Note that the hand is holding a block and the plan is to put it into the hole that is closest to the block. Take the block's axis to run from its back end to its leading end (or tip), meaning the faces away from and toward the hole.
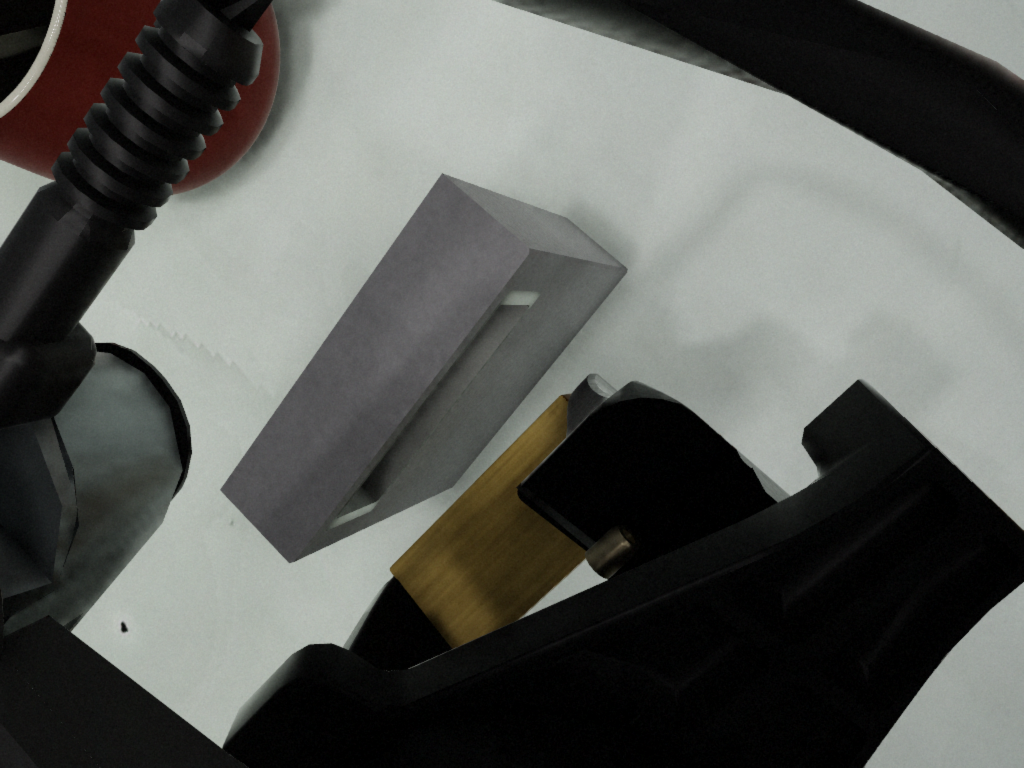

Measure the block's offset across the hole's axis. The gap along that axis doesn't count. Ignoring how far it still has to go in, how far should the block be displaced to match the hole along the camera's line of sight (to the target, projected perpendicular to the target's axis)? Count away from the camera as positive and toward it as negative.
-4.7 mm

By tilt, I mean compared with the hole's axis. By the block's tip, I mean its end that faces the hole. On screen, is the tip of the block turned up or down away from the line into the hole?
up

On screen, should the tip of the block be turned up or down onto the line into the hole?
down

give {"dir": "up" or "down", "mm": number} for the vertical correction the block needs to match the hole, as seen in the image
{"dir": "up", "mm": 3.2}

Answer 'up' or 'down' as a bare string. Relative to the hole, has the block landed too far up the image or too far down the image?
down

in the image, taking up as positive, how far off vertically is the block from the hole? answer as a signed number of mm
-3.2 mm
